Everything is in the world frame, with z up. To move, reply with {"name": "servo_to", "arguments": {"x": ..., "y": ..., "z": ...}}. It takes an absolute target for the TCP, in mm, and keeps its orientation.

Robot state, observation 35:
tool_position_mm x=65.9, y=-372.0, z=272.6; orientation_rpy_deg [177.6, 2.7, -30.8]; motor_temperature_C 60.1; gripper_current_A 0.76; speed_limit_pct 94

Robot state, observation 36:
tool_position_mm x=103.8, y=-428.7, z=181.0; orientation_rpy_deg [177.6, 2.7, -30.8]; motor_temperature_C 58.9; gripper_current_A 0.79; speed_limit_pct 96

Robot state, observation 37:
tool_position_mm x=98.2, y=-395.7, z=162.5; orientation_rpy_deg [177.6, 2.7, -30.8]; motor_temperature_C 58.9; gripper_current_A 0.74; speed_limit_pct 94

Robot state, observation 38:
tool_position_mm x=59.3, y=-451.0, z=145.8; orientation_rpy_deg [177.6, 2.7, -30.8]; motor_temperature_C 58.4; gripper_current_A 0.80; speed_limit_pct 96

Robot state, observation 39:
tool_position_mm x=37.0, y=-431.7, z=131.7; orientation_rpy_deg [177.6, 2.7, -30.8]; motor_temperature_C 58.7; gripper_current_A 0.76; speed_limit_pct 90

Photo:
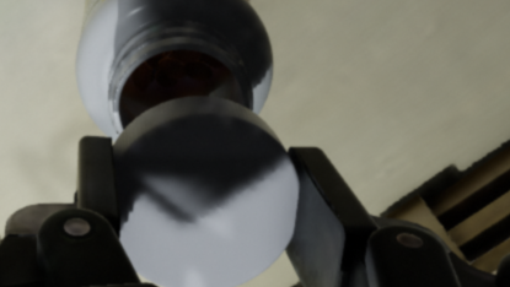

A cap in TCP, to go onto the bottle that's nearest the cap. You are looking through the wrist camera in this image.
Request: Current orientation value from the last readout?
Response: [177.6, 2.7, -30.8]
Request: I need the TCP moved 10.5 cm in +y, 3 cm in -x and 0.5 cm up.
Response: {"name": "servo_to", "arguments": {"x": 7.0, "y": -326.7, "z": 136.7}}
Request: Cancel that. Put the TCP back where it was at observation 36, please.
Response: {"name": "servo_to", "arguments": {"x": 103.8, "y": -428.7, "z": 181.0}}
